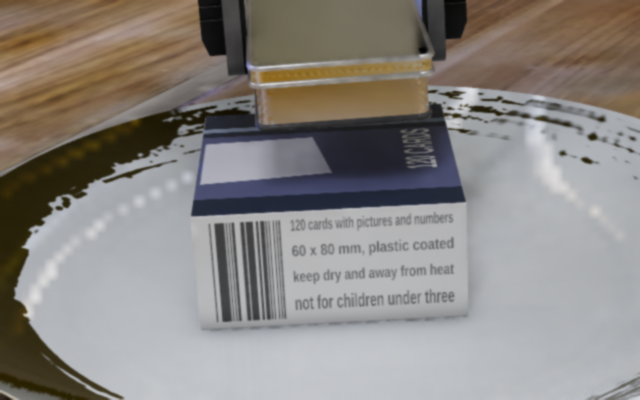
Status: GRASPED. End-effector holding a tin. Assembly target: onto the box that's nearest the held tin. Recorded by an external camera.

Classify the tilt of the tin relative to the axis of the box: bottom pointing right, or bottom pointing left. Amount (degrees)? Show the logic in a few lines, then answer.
Bottom at [337, 83]
20 mm back along its center line: [333, 20]
If it were straight, that would be at [334, 19]
The difference has a component of 0.7 px left
At about 3.36 px/mm, that's 0.7 / 3.36 = 0.2 mm
Its back end leans asin(0.2 / 20) = 1° that way, so its bottom points right
=> Right, 1°

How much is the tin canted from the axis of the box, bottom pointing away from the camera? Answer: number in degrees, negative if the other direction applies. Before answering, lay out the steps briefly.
If it were straight, the tin would be seen about 71° from end-on
It's seen about 70° from end-on
Its back end leans 71 - 70 = 1° closer to the camera, so its bottom points farther from the camera
=> 1

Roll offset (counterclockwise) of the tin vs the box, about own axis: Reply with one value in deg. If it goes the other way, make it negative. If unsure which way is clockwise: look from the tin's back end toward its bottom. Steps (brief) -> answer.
Across its bottom, its midline runs from [254, 89] to [420, 77]
Matched to the box, that would run from [254, 88] to [420, 78]
So it's rolled about 2° counterclockwise
=> 2

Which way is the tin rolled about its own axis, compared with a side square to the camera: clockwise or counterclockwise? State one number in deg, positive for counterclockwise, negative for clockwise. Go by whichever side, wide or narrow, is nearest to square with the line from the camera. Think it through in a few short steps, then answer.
Across its bottom, its midline runs from [254, 89] to [420, 77]
Square to the camera, that would run from [254, 88] to [420, 78]
So it's rolled about 2° counterclockwise
=> 2

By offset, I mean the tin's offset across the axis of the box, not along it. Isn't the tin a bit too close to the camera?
No

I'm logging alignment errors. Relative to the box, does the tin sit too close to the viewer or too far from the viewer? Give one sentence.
It sits too far from the viewer.

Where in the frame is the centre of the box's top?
[325, 154]

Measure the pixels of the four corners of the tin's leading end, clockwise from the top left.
[253, 51], [408, 40], [434, 120], [255, 133]

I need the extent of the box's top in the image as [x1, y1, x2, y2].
[188, 102, 468, 216]

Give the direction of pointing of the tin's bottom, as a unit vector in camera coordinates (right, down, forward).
[0.06, 0.91, 0.41]

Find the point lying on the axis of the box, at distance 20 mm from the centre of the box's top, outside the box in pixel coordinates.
[322, 92]

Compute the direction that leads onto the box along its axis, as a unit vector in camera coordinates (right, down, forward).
[0.05, 0.92, 0.39]

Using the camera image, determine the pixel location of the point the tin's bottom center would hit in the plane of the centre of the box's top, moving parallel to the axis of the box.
[340, 147]
